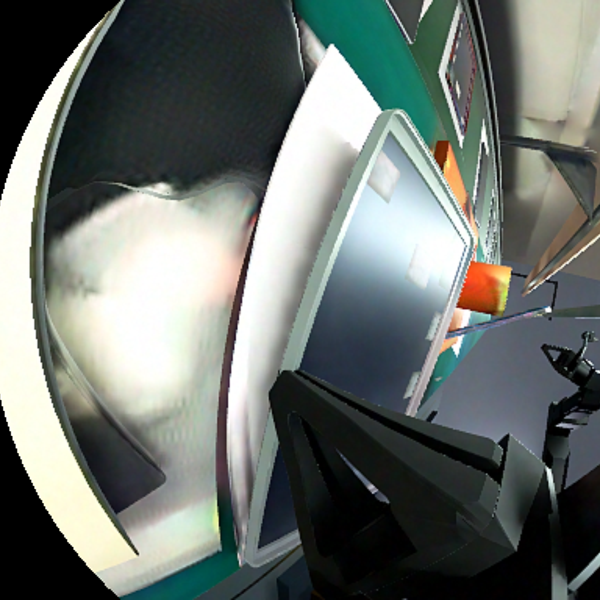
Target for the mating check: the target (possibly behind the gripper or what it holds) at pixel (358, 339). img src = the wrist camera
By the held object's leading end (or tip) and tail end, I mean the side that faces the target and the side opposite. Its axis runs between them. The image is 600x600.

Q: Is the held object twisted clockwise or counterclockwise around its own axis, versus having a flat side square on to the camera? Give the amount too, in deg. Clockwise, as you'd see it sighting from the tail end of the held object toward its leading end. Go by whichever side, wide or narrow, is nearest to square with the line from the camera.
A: 17 deg counterclockwise
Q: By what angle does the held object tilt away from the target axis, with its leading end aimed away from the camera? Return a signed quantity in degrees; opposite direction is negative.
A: 5
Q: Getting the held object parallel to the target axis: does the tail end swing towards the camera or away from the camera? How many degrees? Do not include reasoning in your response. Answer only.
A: 5 deg away
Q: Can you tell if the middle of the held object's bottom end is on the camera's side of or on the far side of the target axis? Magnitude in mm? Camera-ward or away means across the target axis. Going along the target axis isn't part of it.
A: Unclear from this view: somewhere between 7 mm to the camera's side and 4 mm to the far side. A closer look or another angle would help.
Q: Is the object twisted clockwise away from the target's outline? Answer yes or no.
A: Yes
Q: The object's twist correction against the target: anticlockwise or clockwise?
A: The twist correction is anticlockwise.
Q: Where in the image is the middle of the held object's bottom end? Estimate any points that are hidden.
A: [376, 378]
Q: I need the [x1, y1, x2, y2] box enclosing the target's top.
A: [241, 39, 435, 570]
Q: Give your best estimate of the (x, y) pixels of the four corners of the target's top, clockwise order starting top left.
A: [328, 39], [435, 196], [379, 453], [241, 570]
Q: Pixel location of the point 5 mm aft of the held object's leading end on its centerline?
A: [383, 381]
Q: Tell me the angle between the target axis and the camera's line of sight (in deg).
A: 64
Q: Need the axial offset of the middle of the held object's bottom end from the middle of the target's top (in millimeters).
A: 22
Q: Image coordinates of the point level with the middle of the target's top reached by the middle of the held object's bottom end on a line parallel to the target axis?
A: [346, 368]
